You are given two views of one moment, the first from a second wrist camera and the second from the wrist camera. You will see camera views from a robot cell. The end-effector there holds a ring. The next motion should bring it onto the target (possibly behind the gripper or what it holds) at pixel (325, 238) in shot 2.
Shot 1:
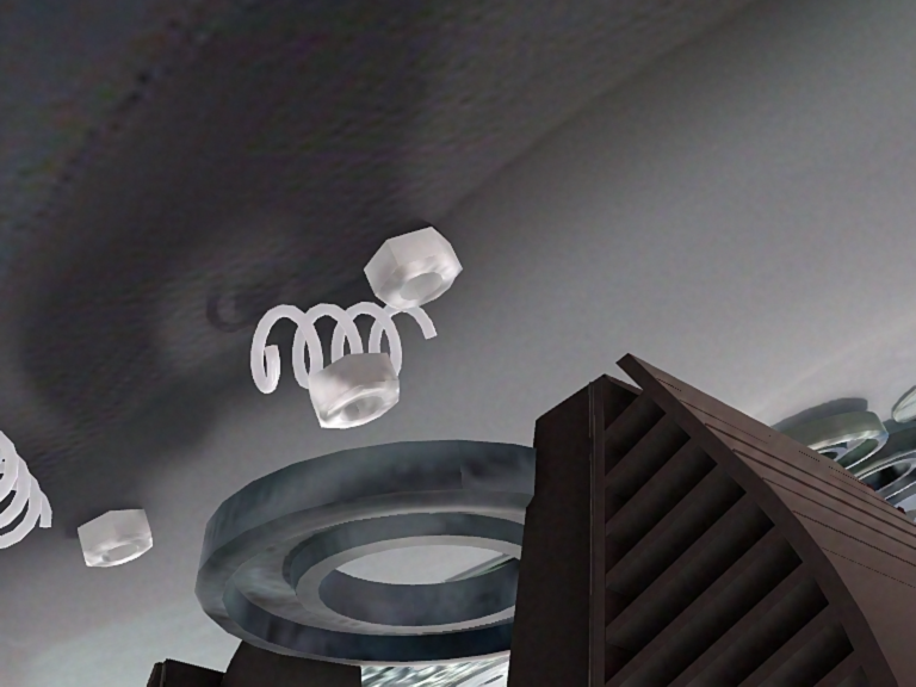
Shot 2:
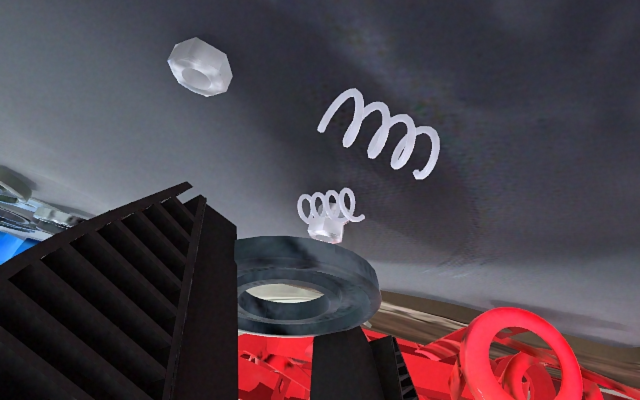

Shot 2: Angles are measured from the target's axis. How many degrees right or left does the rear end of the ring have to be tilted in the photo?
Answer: 10.4° left.
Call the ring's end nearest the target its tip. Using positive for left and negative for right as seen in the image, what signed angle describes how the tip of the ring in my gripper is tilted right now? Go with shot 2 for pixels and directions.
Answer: 10.4°
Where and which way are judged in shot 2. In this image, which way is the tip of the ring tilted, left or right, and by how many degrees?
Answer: Left, 10.4 degrees
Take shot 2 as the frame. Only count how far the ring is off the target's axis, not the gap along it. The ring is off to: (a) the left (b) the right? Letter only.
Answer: a
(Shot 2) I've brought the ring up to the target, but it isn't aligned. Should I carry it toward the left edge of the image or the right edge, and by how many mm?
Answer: The right edge, 7.2 mm
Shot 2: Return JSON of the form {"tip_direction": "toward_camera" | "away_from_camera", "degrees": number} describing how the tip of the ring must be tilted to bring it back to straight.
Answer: {"tip_direction": "toward_camera", "degrees": 17.0}
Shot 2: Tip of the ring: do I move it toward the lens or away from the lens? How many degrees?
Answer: Toward the lens, 17.0°
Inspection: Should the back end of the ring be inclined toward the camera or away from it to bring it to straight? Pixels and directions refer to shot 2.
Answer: The back end should be inclined 17.0° away from the camera.
